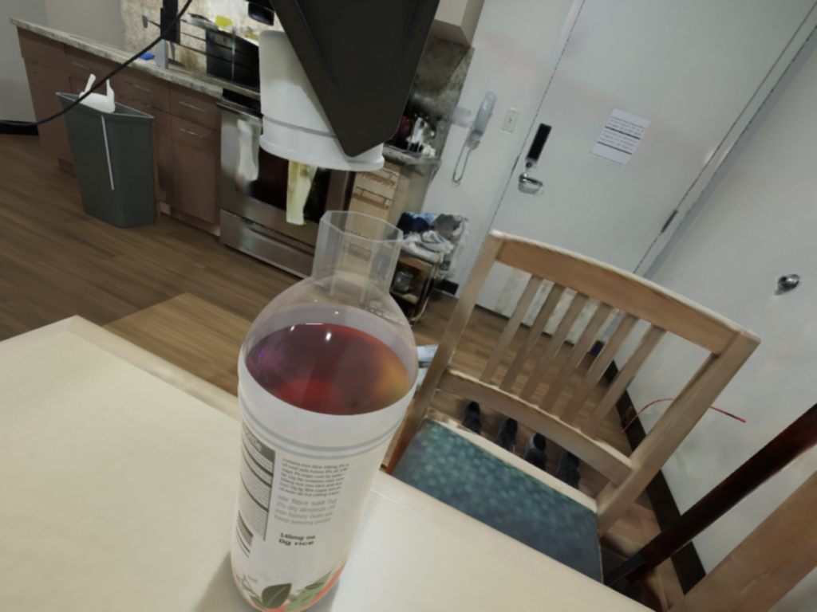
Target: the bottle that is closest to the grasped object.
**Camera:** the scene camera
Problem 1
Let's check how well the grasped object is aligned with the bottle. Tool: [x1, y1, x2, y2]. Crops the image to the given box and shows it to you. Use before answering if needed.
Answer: [110, 0, 480, 370]
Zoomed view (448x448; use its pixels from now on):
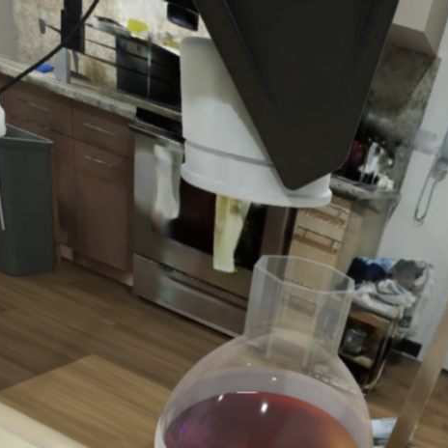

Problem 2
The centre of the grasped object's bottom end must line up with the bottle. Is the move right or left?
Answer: Right

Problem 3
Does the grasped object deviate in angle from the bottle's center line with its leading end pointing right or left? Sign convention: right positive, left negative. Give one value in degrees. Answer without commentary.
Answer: 5

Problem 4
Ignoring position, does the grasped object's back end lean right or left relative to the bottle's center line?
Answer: Left

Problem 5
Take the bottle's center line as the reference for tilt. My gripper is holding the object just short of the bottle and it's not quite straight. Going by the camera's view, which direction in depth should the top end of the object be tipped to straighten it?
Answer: Away from the camera

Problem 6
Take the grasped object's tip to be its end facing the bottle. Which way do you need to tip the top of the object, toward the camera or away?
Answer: away

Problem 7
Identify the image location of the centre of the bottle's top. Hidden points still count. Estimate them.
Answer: (308, 272)

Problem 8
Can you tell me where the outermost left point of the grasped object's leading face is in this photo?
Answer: (183, 173)

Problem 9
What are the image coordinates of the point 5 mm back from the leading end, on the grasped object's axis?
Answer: (261, 162)

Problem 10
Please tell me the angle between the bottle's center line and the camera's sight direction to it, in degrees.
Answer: 73

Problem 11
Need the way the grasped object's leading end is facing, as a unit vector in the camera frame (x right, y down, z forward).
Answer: [-0.19, 0.83, 0.53]

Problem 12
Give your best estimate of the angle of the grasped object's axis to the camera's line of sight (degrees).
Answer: 80

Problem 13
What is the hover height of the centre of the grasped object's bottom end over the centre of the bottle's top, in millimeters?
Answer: 16.0

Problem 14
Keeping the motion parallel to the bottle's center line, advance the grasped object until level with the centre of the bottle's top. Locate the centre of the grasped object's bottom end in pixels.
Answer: (248, 257)
